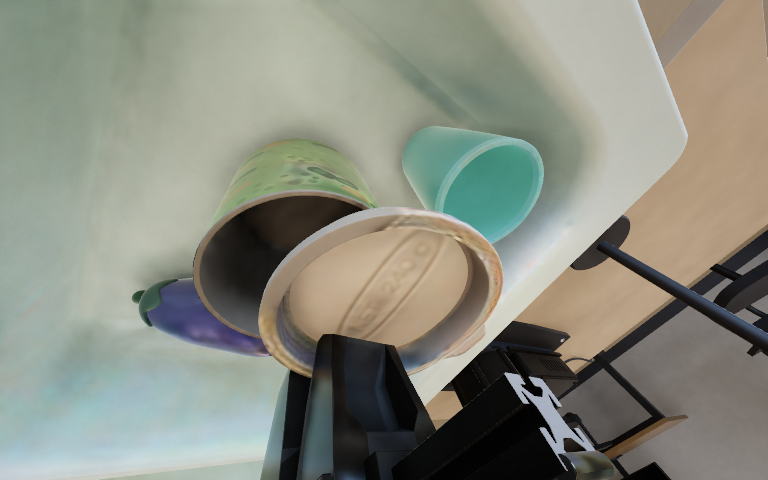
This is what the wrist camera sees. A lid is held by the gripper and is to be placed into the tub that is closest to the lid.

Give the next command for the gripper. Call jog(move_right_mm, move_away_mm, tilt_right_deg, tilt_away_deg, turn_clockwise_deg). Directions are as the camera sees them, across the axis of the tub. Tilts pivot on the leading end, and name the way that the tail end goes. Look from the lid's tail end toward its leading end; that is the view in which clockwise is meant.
jog(-20.7, -0.2, 5, 0, 0)

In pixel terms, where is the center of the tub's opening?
(309, 280)

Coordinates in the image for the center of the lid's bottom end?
(382, 293)

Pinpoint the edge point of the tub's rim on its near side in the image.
(281, 196)

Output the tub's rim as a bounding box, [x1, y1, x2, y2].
[200, 195, 395, 339]

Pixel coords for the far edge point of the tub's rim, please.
(328, 334)

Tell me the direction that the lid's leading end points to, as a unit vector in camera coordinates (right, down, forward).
[-0.19, -0.56, 0.80]

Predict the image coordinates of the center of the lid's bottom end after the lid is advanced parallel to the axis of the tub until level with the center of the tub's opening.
(372, 265)
